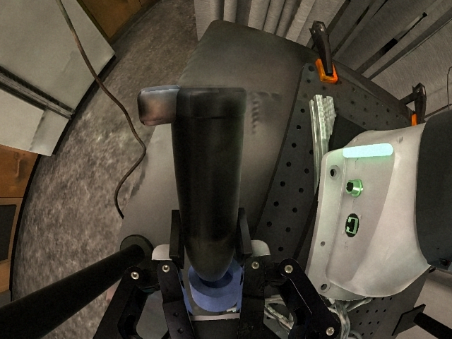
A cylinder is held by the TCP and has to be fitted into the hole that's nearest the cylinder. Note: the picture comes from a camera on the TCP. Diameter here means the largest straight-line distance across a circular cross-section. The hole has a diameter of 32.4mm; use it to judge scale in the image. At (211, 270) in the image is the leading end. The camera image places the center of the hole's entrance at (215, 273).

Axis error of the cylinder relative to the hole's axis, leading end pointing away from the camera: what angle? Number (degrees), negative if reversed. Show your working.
If it were straight, the cylinder would be seen about 34° from end-on
It's seen about 34° from end-on
Its rear end leans 34 - 34 = 0°
Answer: 0
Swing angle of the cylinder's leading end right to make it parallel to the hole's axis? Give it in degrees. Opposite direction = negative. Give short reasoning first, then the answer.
Leading end at (211, 270)
50 mm back along its center line: (209, 232)
If it were straight, that would be at (210, 233)
The difference has a component of 0.5 px left
At about 1.37 px/mm, that's 0.5 / 1.37 = 0.4 mm
Its rear end leans asin(0.4 / 50) = 0° that way
Answer: 0
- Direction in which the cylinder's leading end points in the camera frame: [-0.03, 0.89, 0.45]
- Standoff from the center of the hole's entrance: 5.4 mm
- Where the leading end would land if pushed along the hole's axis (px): (211, 274)
